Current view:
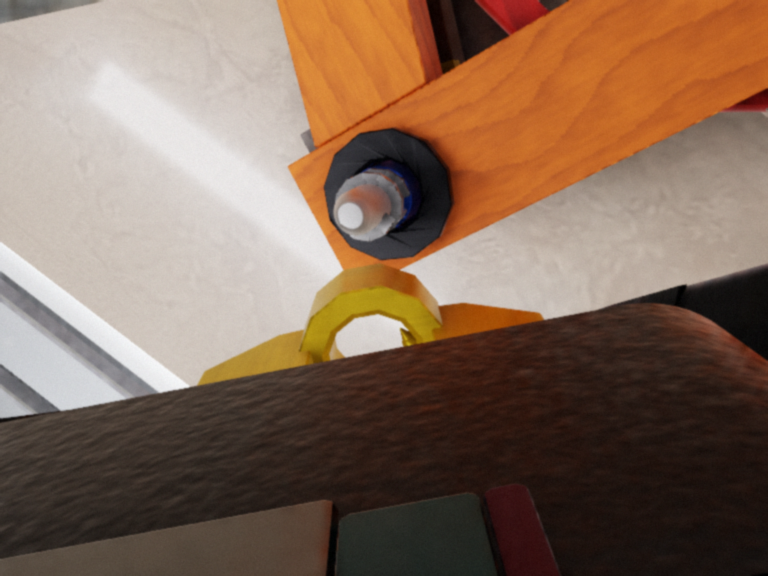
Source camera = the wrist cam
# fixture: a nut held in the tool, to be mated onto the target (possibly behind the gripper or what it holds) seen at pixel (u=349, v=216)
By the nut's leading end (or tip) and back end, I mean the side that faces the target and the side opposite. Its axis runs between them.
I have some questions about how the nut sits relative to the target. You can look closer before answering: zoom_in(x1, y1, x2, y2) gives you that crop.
zoom_in(180, 150, 550, 520)
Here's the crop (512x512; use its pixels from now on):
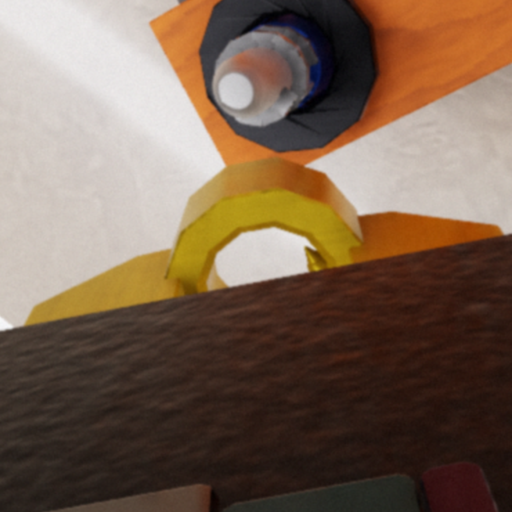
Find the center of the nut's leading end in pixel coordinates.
(269,248)
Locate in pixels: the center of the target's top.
(235,91)
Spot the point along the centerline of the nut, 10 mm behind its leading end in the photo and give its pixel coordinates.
(269,277)
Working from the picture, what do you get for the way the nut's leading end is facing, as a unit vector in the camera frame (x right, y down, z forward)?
[-0.01, -0.27, 0.96]
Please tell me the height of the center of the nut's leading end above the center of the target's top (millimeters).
8.7 mm
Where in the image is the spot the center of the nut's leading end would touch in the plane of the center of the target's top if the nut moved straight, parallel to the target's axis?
(288,227)
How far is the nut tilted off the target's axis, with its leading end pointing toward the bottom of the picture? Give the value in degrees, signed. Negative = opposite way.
-1
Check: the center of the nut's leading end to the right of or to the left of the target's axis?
right
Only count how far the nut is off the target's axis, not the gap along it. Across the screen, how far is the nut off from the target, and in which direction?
6.8 mm to the right
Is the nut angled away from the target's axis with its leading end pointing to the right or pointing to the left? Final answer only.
left
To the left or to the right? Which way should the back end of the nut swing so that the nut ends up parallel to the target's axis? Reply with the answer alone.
left
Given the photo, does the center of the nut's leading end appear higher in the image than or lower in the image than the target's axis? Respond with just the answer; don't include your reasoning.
lower
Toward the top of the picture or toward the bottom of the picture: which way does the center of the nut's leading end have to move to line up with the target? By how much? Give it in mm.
up, 17.1 mm
